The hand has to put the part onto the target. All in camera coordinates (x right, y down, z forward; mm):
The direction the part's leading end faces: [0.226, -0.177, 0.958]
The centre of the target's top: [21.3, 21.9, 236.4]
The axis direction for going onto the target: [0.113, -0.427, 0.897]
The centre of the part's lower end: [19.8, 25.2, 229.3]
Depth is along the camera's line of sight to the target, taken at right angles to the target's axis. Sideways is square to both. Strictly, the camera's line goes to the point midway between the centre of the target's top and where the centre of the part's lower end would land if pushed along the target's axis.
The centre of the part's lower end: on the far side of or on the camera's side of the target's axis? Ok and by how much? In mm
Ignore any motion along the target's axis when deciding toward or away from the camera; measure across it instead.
0.1 mm to the camera's side
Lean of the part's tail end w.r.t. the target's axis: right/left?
left
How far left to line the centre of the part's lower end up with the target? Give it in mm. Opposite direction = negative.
-0.6
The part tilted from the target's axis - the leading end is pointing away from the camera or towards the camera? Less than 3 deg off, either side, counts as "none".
away
